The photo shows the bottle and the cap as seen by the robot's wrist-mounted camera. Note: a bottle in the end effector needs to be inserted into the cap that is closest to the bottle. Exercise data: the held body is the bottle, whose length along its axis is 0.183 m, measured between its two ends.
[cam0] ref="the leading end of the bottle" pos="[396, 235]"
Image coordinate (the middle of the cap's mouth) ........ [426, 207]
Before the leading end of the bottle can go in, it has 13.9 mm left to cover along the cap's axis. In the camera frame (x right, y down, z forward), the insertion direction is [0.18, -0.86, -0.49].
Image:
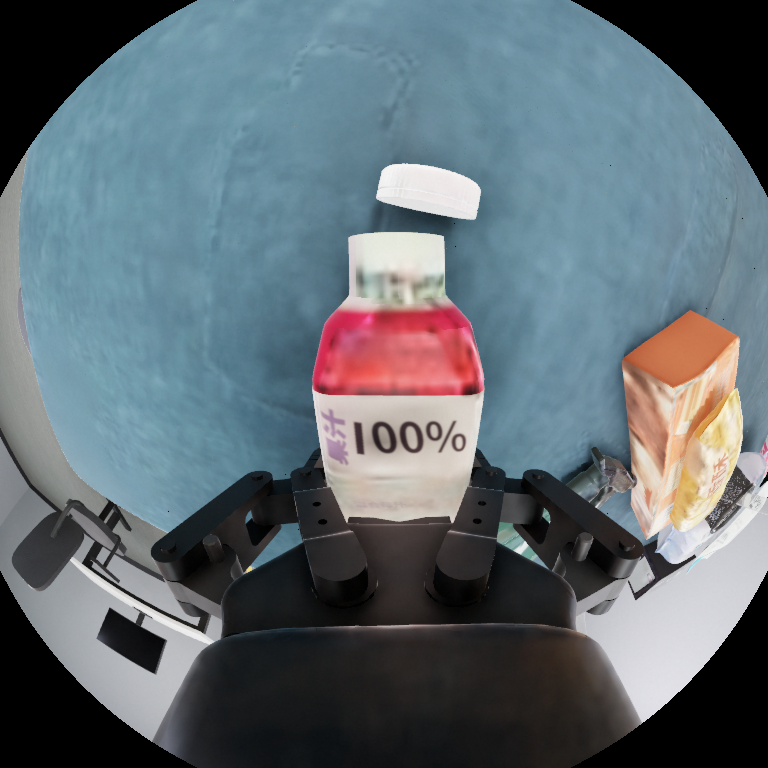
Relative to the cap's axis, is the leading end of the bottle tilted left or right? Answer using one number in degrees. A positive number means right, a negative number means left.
-12

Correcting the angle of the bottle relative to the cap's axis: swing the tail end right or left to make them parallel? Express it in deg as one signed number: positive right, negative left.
-12

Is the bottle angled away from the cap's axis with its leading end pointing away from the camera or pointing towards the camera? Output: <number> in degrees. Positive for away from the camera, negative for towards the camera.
+4

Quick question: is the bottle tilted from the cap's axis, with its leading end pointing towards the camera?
no

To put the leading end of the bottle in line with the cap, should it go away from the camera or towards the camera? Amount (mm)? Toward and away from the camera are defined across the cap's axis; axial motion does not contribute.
Can't tell exactly from this view: somewhere between 7 mm away and 23 mm away. I'd look again from closer, or from another side.
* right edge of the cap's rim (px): [469, 218]
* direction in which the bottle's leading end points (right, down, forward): [-0.02, -0.91, -0.42]
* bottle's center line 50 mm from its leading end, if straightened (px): [372, 361]
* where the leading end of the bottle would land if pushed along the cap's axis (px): [403, 198]
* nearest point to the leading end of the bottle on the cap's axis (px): [419, 240]
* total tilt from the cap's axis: 12°
